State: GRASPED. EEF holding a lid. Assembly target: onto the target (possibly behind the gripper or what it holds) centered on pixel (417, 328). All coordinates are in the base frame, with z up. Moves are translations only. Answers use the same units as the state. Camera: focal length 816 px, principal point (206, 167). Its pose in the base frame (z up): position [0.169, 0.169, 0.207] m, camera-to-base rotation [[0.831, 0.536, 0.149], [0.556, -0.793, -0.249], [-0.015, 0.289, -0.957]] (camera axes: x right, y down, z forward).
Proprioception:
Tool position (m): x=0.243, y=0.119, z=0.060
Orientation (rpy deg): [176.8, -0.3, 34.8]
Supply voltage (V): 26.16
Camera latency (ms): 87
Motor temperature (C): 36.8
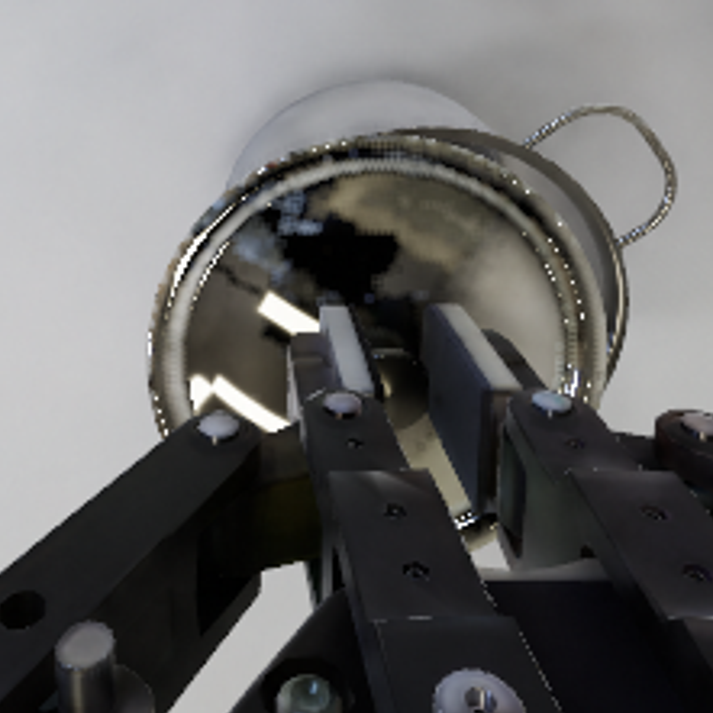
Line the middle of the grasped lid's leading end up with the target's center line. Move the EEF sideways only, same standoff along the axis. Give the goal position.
x=0.252, y=0.127, z=0.060
